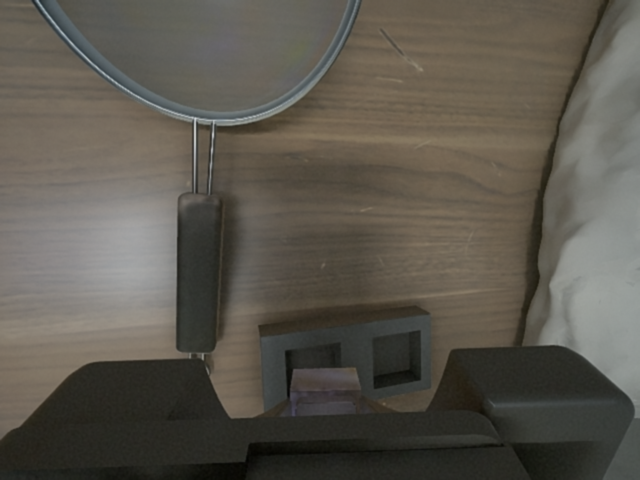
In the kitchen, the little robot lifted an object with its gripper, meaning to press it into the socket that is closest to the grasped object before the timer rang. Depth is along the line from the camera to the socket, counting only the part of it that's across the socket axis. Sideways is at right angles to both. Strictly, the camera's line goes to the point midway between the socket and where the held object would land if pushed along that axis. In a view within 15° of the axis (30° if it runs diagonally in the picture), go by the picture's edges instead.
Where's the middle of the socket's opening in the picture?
x=314, y=373

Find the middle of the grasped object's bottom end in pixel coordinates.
x=325, y=397

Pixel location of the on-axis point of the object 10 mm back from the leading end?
x=325, y=410

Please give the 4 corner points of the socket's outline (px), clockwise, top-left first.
x=284, y=350, x=340, y=342, x=342, y=395, x=287, y=406

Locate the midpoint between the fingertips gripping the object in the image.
x=322, y=404

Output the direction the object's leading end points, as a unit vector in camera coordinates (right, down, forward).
[-0.01, -0.10, 1.00]

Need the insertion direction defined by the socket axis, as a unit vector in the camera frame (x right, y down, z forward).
[-0.25, -0.07, 0.97]

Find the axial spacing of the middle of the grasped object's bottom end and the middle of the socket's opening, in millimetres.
23.9

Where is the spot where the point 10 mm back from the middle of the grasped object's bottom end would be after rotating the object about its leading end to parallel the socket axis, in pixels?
x=330, y=409

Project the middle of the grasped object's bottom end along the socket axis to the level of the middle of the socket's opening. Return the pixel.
x=314, y=374

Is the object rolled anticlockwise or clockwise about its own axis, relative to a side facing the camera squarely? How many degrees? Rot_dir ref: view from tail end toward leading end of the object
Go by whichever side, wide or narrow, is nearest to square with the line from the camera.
1 degree clockwise

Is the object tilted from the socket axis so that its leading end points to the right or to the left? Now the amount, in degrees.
13 degrees right

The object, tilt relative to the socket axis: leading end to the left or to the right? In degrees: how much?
13 degrees right

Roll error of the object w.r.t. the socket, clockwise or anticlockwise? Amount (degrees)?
1 degree clockwise
